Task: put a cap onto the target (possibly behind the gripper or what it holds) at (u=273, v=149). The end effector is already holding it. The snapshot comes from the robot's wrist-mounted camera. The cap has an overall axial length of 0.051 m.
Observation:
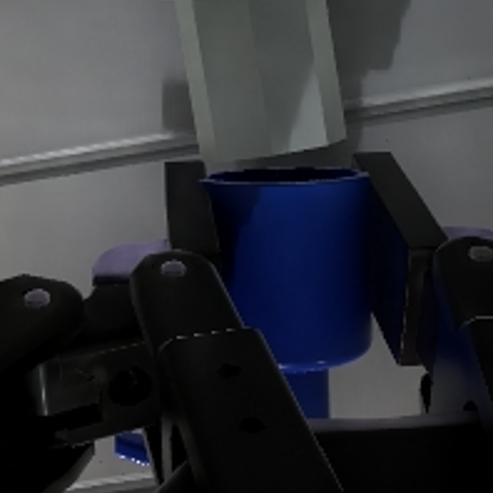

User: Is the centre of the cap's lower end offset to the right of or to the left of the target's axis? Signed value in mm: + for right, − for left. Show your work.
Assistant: Leading end at (282,174), target at (273,149)
Gap along the axis ≈ 4.7 mm
Pushed straight on, it lands at (278,147)
Its miss has a component of 4.9 px right
Scale that way ≈ 5.81 px/mm
Offset = 4.9 / 5.81 = 0.8 mm
Answer: +0.8
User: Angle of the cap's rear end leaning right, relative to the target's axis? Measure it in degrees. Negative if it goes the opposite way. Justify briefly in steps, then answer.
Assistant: Leading end at (282,174)
30 mm back along its center line: (287,343)
If it were straight, that would be at (308,341)
The difference has a component of 21.1 px left
At about 5.68 px/mm, that's 21.1 / 5.68 = 3.7 mm
Its rear end leans asin(3.7 / 30) = 7° that way, so its leading end points right
Answer: -7
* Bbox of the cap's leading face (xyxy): [196, 166, 369, 184]
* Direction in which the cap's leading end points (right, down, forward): [-0.04, -1.00, -0.08]
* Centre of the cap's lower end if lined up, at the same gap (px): (277,176)
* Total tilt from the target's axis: 7 deg
